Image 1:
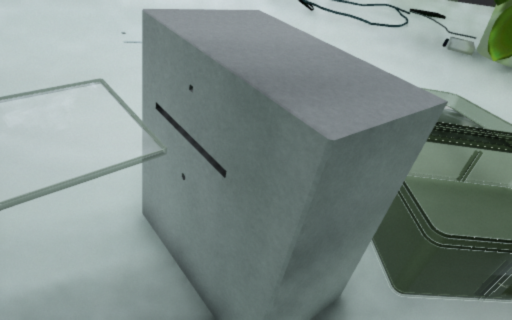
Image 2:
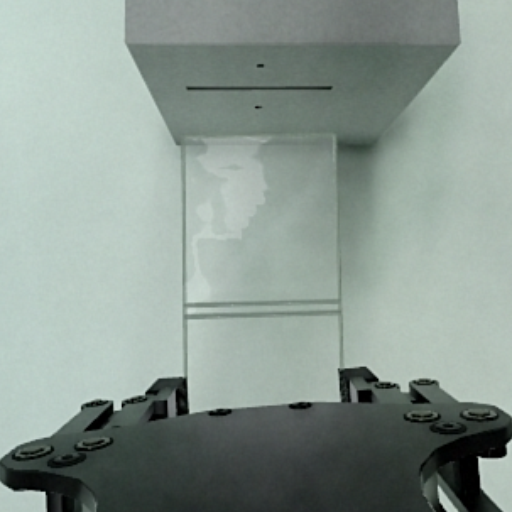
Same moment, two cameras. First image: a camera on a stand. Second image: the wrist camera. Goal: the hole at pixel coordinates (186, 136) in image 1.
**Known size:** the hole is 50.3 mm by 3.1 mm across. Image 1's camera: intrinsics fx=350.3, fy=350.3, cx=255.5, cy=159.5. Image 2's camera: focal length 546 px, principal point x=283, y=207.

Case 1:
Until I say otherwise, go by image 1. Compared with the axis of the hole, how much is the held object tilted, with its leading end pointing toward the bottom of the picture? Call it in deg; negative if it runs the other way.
-4
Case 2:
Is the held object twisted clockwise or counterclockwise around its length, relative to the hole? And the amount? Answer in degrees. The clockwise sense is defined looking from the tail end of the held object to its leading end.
1° counterclockwise
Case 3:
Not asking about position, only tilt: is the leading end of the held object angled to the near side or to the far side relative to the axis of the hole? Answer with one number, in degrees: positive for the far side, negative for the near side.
-3
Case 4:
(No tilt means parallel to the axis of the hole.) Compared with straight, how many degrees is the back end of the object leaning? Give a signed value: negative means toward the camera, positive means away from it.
+3°
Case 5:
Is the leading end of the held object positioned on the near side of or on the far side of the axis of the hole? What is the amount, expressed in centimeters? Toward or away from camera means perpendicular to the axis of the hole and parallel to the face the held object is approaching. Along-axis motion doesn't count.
0.7 cm to the near side
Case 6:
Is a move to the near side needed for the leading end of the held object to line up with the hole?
No
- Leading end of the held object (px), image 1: x=131, y=111
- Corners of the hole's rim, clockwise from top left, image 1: x=155, y=101, x=226, y=171, x=225, y=178, x=155, y=108
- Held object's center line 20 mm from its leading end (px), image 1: x=62, y=128
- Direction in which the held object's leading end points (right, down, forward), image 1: [0.77, -0.32, 0.55]
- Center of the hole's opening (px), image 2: x=259, y=88
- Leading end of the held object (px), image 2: x=259, y=134
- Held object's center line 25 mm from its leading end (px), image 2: x=261, y=213
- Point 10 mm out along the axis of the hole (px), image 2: x=260, y=116
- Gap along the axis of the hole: 2.0 cm
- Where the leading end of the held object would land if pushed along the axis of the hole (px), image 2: x=258, y=72
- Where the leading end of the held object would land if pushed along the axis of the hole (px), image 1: x=188, y=101
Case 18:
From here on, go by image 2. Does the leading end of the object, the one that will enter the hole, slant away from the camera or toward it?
toward
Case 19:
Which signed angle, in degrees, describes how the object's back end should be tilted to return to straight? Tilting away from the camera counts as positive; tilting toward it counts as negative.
-5°
